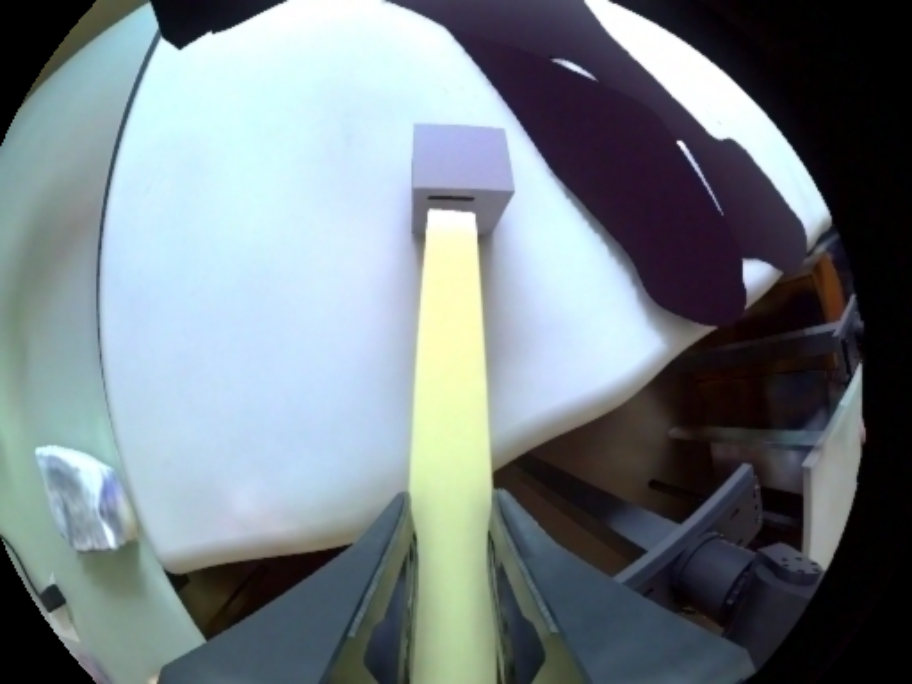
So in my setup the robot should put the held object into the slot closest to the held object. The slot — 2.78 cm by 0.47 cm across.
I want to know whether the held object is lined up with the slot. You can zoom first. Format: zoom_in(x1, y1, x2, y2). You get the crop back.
zoom_in(340, 120, 540, 320)
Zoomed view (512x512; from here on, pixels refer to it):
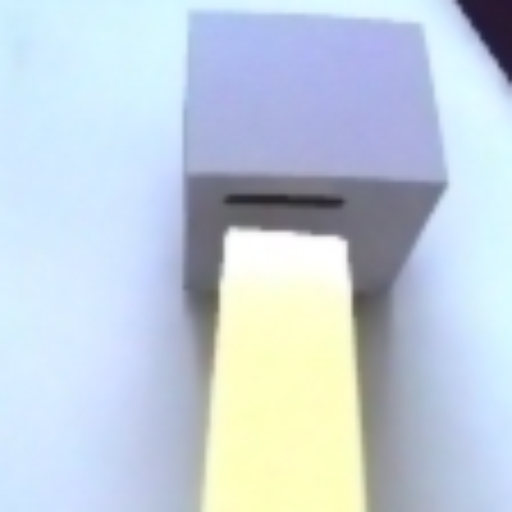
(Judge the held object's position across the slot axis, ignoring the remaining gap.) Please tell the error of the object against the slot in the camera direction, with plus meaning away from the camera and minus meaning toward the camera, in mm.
-3.6 mm
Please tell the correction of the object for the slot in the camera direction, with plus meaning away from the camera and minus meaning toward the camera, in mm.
+3.6 mm
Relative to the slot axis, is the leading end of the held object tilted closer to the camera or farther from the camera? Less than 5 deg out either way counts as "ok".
Farther
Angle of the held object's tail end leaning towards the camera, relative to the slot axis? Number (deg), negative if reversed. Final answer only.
27
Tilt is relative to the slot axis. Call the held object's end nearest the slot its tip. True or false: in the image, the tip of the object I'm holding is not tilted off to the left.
True
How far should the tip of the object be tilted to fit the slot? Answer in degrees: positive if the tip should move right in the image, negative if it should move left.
-2°
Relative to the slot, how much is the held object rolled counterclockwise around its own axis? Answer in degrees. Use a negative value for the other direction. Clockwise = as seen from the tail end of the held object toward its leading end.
0
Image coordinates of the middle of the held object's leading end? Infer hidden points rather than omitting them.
(286, 238)
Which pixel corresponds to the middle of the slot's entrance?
(285, 200)
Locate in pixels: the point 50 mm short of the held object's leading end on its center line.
(285, 392)
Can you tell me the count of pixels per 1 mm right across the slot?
4.4
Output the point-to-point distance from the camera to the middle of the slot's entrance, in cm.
20.4 cm
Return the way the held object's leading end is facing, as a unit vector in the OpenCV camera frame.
[0.00, -0.82, 0.58]
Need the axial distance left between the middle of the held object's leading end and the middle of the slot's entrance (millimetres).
12.2 mm
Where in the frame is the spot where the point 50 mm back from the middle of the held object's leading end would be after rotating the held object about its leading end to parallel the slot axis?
(298, 455)
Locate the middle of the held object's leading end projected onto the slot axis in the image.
(287, 246)
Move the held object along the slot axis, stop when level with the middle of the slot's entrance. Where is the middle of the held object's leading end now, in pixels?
(283, 192)
